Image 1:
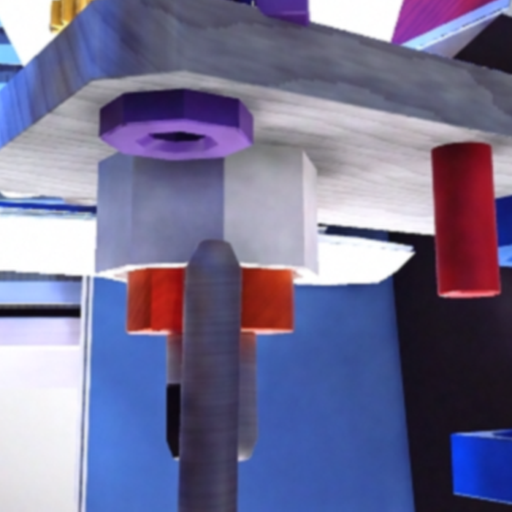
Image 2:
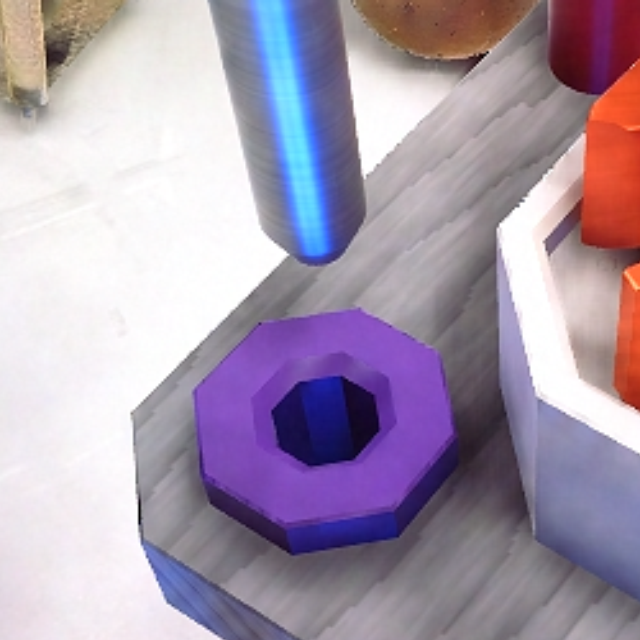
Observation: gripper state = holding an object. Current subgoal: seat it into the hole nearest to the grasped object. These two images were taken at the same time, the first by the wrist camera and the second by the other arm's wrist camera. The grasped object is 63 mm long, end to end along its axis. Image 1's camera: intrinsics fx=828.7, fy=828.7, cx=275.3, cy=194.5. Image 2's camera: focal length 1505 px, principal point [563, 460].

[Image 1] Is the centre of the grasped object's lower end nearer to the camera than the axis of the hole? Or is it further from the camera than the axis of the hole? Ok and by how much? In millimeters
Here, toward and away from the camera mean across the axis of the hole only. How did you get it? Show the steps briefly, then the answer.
Image 1: leading end at [214, 241], hole at [177, 142]
Image 2: leading end at [318, 244], hole at [323, 411]
Let g be the gap along the axis, d the offset away from image 1's camera, and s the offset to the right in image 1
s ≈ 4.8 mm
In image 1 it looks 12.1 mm out along the axis: 0.97 g + 0.26 d - 0.01 s = 12.1
In image 2 it looks 1.8 mm across the axis (right is positive): 0.94 d + 0.33 s = 1.8
Solving: g = 12.5 mm, d = 0.2 mm
Final answer: further, 0.2 mm
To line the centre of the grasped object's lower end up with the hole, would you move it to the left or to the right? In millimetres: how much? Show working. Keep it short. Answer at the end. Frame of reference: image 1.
Leading end at [214, 241], hole at [177, 142]
Gap along the axis ≈ 12.5 mm
Pushed straight in, it lands at [214, 143]
Its miss has a component of 37.7 px to the right
Scale that way ≈ 7.91 px/mm
Offset = 37.7 / 7.91 = 4.8 mm
Final answer: left, 4.8 mm
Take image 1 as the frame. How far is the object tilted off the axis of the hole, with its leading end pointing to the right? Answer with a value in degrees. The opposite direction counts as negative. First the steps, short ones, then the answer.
Leading end at [214, 241]
30 mm back along its center line: [207, 494]
If it were straight, that would be at [212, 494]
The difference has a component of 5.1 px to the left
At about 8.54 px/mm, that's 5.1 / 8.54 = 0.6 mm
Its back end leans asin(0.6 / 30) = 1° that way, so its leading end points to the right
Final answer: 1
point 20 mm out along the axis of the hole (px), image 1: [174, 301]
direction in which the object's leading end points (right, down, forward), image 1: [0.01, -0.98, 0.19]
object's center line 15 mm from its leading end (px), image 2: [288, 76]
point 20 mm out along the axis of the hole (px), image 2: [285, 222]
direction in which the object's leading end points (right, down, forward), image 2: [-0.02, 0.52, 0.85]
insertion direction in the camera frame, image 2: [-0.02, 0.54, 0.84]
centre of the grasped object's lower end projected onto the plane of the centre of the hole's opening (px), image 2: [338, 357]
